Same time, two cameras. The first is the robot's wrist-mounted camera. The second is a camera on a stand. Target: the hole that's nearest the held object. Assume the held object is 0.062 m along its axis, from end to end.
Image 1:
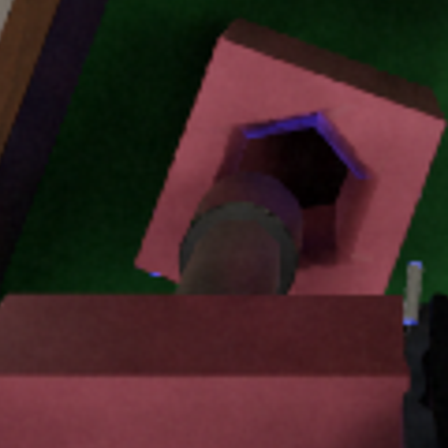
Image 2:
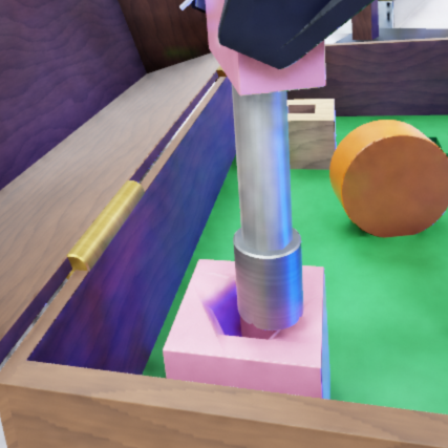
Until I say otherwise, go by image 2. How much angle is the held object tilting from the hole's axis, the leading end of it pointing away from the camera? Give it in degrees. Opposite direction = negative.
0
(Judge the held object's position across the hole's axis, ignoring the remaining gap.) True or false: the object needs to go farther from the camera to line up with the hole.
True
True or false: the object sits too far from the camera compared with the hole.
False
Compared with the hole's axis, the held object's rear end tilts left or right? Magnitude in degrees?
right, 1°
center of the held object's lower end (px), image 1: (248, 225)
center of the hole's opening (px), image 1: (290, 194)
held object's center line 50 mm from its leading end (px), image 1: (195, 397)
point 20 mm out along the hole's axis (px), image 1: (283, 238)
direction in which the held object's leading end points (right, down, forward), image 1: [-0.01, 0.00, 1.00]
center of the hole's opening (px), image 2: (250, 304)
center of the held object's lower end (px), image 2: (270, 308)
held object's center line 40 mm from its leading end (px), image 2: (258, 89)
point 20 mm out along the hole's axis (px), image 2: (241, 205)
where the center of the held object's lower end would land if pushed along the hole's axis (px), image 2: (271, 317)
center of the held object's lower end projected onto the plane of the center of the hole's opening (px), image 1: (250, 221)
